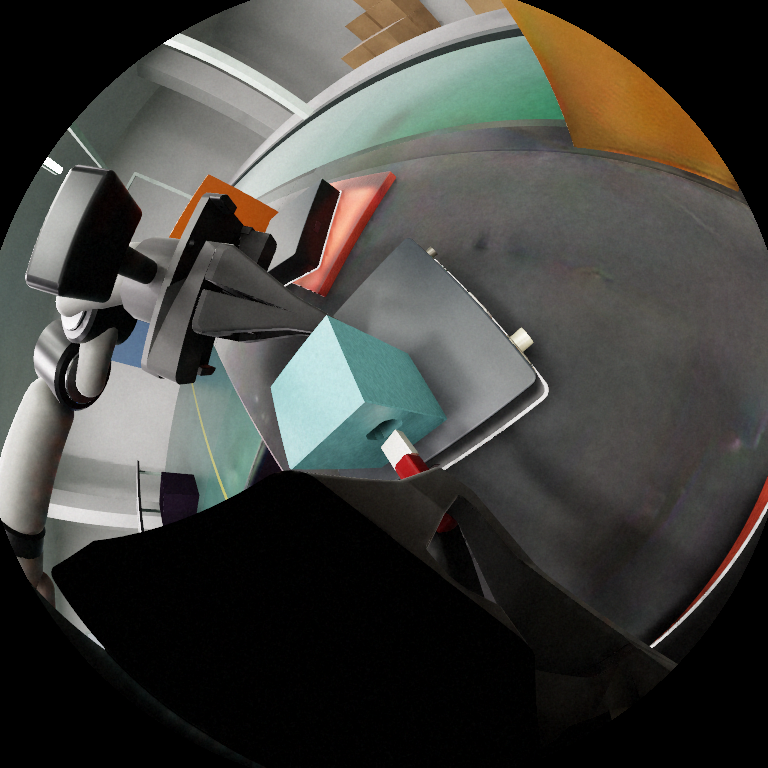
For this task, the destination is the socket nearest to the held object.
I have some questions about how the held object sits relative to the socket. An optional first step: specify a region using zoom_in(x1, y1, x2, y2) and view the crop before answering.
zoom_in(310, 400, 430, 520)
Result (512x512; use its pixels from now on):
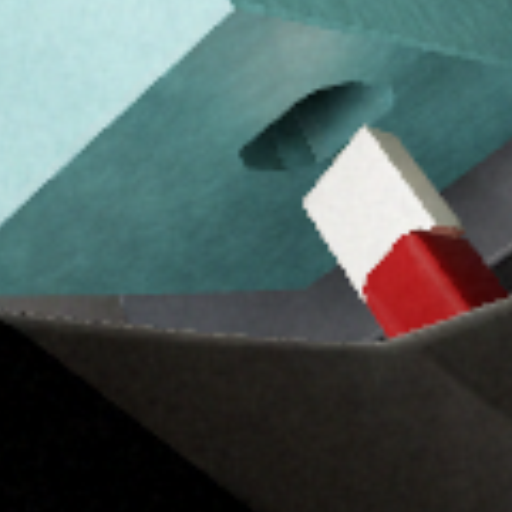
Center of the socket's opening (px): [317, 128]
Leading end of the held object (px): [347, 168]
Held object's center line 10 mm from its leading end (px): [413, 263]
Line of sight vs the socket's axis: 67.0°
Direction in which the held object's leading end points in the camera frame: [-0.43, -0.53, 0.73]
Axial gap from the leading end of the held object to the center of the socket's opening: 4 mm
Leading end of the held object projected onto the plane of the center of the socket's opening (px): [325, 121]
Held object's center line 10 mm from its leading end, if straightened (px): [404, 285]
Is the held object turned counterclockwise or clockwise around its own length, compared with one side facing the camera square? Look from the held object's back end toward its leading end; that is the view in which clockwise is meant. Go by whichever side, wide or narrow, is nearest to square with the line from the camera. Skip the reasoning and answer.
Counterclockwise
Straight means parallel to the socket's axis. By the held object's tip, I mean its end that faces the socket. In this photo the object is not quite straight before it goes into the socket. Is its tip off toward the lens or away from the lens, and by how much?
Away from the lens, 16.4°
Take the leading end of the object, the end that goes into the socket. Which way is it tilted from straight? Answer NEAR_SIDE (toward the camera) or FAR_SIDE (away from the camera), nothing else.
FAR_SIDE
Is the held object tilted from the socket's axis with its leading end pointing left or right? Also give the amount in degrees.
Left, 6.9°
